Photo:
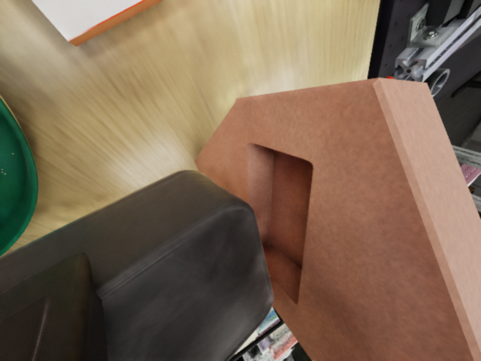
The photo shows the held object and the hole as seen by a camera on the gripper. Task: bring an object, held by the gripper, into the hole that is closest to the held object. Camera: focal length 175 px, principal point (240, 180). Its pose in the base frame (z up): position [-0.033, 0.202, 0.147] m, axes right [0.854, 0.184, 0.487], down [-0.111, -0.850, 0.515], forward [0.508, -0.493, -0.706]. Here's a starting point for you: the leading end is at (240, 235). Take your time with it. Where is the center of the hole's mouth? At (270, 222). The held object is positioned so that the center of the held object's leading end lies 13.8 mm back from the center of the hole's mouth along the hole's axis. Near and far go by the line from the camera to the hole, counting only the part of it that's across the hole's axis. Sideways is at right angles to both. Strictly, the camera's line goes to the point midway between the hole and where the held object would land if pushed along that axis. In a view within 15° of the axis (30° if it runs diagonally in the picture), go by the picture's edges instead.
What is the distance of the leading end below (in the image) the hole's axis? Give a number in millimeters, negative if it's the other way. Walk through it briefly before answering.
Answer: Leading end at (240, 235), hole at (270, 222)
Gap along the axis ≈ 13.8 mm
Pushed straight in, it lands at (271, 223)
Its miss has a component of 1.2 px down in the image
Scale that way ≈ 2.66 px/mm
Offset = 1.2 / 2.66 = 0.5 mm
Answer: 0.5
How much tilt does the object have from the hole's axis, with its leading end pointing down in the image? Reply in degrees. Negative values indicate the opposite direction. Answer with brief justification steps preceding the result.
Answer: Leading end at (240, 235)
30 mm back along its center line: (157, 299)
If it were straight, that would be at (147, 273)
The difference has a component of 28.8 px down in the image
At about 3.9 px/mm, that's 28.8 / 3.9 = 7.4 mm
Its rear end leans asin(7.4 / 30) = 14° that way, so its leading end points up in the image
Answer: -14
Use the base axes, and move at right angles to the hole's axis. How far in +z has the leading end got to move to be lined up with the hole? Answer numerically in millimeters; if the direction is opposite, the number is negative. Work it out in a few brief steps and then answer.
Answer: Move down in the image ≈ -0.5 mm, along [0.06, -0.56, 0.83]
Move away from the camera ≈ 0.2 mm, along [0.10, -0.82, -0.56]
z: -0.5 × 0.83 + 0.2 × -0.56 = -0.5 mm
Answer: -0.5
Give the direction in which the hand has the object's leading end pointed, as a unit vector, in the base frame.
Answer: [0.94, 0.29, -0.18]
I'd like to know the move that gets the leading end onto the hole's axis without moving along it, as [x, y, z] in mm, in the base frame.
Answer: [0.0, 0.1, -0.5]
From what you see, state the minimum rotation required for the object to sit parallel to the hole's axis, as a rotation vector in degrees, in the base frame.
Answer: [1, -10, -10]
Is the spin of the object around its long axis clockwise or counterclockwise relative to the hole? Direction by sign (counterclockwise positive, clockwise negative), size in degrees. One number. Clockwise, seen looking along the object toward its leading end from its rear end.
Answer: -1
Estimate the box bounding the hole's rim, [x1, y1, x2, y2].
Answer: [247, 141, 317, 309]
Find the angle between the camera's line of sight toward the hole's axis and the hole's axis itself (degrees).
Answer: 58°
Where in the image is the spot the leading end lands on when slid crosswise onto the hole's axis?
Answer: (240, 234)
